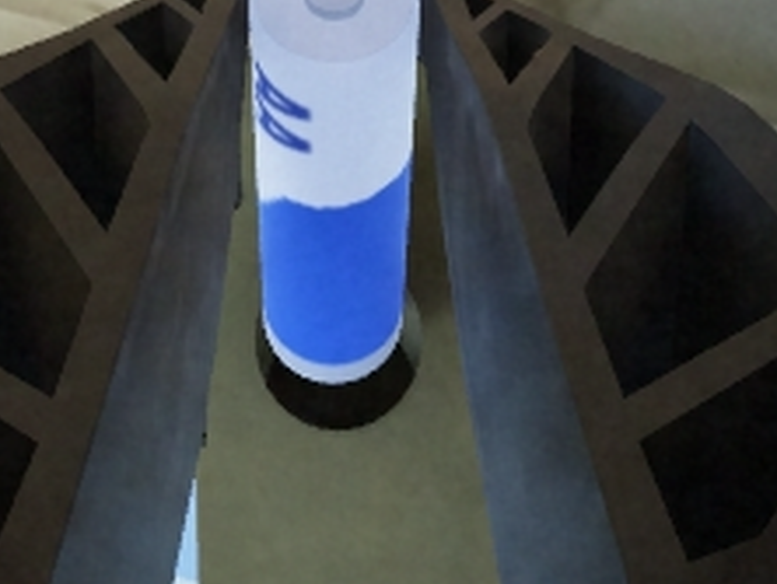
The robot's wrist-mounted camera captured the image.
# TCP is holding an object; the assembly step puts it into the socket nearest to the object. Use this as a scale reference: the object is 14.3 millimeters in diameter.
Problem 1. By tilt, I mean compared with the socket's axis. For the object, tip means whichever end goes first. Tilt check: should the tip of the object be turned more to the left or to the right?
right
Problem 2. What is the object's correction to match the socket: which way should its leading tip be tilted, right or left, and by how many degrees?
Right, 2 degrees
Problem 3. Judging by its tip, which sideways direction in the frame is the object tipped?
Left
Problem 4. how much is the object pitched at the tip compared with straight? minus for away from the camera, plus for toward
+11°
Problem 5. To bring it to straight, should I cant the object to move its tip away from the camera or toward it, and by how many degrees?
Tip away from the camera, 11°
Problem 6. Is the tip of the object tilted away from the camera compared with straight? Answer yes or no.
no
